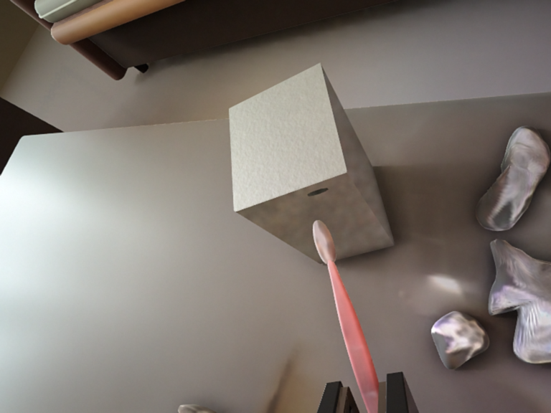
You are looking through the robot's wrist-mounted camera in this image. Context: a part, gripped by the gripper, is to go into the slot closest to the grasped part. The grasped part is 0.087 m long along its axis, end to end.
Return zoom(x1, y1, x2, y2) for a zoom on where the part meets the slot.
zoom(270, 180, 440, 350)
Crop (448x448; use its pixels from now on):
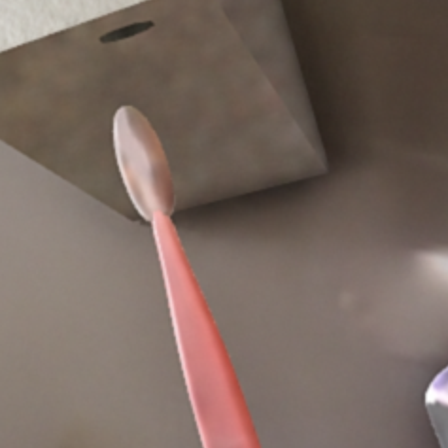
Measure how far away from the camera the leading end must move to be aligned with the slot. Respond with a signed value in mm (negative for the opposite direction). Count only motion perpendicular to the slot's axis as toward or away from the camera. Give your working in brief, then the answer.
Leading end at (124,108), slot at (126,32)
Gap along the axis ≈ 7.4 mm
Pushed straight in, it lands at (116,62)
Its miss has a component of 27.7 px away from the camera
Scale that way ≈ 3.38 px/mm
Offset = 27.7 / 3.38 = 8.2 mm
Final answer: -8.2
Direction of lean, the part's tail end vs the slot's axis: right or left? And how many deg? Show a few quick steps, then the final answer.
Leading end at (124,108)
30 mm back along its center line: (194,322)
If it were straight, that would be at (164,329)
The difference has a component of 30.9 px right
At about 8.28 px/mm, that's 30.9 / 8.28 = 3.7 mm
Its tail end leans asin(3.7 / 30) = 7° that way, so its leading end points left
Final answer: right, 7 degrees
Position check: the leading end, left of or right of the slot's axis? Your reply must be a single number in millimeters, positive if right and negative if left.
-2.1
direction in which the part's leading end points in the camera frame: [-0.22, -0.85, 0.49]
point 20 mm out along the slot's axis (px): (152,172)
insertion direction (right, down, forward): [-0.10, -0.88, 0.46]
